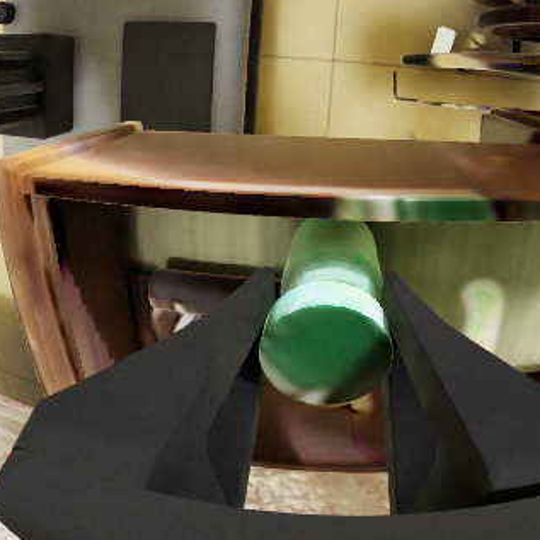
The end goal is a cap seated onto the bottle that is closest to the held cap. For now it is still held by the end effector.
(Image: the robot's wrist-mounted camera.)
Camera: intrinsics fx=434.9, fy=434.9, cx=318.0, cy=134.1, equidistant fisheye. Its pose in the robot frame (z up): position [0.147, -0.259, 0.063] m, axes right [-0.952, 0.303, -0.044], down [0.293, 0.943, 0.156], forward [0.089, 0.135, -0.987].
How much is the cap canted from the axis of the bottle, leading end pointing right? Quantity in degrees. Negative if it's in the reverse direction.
-1
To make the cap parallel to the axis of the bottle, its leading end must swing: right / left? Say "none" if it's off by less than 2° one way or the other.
none
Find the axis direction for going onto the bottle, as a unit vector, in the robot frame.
[0.00, 0.00, -1.00]
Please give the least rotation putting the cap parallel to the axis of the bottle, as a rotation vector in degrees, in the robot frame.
[0, 1, 0]
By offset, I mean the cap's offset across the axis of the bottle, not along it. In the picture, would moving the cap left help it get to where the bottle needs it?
No
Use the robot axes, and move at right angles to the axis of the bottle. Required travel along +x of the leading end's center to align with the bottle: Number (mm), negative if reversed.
-0.2
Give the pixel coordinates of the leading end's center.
(326, 332)
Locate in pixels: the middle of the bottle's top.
(331, 318)
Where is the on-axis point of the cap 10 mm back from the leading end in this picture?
(325, 357)
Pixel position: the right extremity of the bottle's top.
(379, 319)
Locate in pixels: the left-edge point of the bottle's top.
(283, 316)
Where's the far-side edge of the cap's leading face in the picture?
(324, 377)
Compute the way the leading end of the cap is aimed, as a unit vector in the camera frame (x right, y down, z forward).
[0.03, -0.15, 0.99]
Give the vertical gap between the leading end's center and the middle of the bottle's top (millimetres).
9.4 mm
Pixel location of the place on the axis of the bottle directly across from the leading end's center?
(330, 339)
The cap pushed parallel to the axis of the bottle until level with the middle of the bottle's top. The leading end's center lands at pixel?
(327, 312)
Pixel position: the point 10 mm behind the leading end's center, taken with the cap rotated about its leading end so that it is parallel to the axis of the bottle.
(325, 357)
